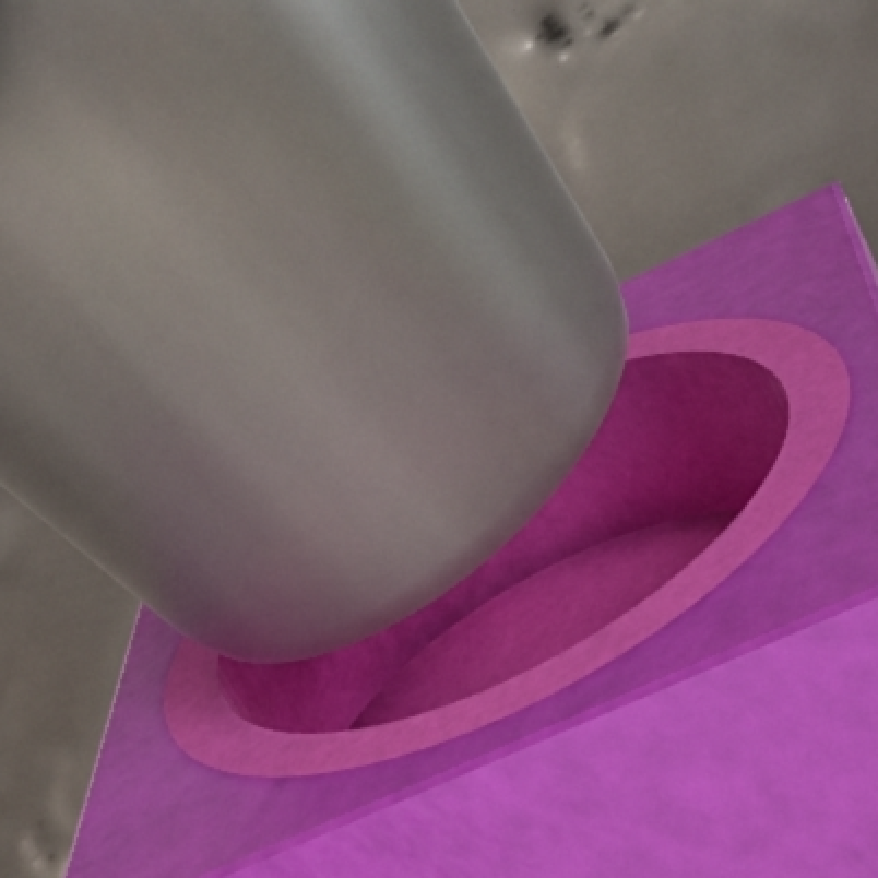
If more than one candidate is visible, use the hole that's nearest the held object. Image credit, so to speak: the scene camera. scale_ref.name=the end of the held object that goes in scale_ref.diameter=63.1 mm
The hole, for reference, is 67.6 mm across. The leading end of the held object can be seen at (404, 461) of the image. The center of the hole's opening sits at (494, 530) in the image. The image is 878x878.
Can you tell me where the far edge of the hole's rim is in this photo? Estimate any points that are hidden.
(437, 435)

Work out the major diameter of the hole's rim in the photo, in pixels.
637

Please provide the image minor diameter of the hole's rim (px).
250

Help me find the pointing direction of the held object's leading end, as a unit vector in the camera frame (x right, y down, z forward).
[0.57, 0.62, 0.54]

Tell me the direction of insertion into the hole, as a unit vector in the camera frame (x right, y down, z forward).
[0.46, 0.78, 0.43]

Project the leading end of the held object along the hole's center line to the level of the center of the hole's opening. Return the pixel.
(445, 533)

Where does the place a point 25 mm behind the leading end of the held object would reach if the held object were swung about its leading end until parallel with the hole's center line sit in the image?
(290, 261)

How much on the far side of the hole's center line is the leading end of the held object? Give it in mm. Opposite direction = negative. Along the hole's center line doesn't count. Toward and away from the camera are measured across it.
5.9

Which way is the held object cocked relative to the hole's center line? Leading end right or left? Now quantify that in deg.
9.6 degrees right

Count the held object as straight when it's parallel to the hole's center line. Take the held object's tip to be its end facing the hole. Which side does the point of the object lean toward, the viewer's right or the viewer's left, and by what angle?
The viewer's right, 9.6°

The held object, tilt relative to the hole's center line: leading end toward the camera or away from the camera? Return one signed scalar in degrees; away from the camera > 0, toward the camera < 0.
8.1

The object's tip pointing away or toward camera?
away
